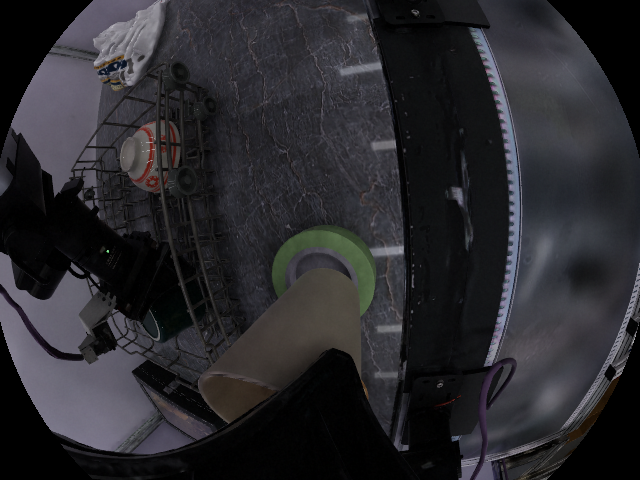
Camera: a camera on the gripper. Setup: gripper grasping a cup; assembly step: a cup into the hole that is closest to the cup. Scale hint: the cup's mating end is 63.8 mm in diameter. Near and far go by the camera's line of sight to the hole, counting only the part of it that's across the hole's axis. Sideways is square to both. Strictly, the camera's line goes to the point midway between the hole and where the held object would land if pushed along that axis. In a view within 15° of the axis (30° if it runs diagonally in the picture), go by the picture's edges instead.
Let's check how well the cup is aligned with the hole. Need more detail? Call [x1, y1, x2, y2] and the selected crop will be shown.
[240, 170, 470, 400]
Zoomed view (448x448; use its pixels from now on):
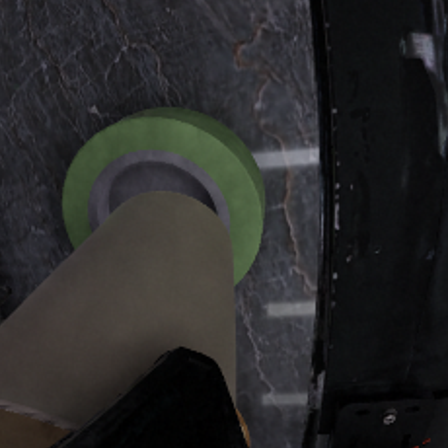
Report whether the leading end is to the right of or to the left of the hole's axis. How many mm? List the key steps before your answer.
Leading end at [168, 246], hole at [155, 221]
Gap along the axis ≈ 18.0 mm
Pushed straight in, it lands at [177, 230]
Its miss has a component of 23.1 px right
Scale that way ≈ 1.96 px/mm
Offset = 23.1 / 1.96 = 11.8 mm
Final answer: right, 11.8 mm
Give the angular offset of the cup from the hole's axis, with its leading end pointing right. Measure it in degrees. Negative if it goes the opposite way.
-5
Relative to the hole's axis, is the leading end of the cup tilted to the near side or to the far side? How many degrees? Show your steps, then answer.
Leading end at [168, 246]
50 mm back along its center line: [140, 316]
If it were straight, that would be at [135, 304]
The difference has a component of 8.2 px to the far side
At about 2.01 px/mm, that's 8.2 / 2.01 = 4.1 mm
Its rear end leans asin(4.1 / 50) = 5° that way, so its leading end points to the near side
Final answer: near side, 5°
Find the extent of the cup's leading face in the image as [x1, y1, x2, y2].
[108, 189, 231, 294]
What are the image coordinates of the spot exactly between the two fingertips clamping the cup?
[143, 363]
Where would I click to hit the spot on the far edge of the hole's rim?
[128, 265]
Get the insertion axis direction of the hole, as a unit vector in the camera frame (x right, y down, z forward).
[0.28, -0.22, 0.94]
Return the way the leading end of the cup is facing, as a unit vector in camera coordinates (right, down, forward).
[0.23, -0.33, 0.91]
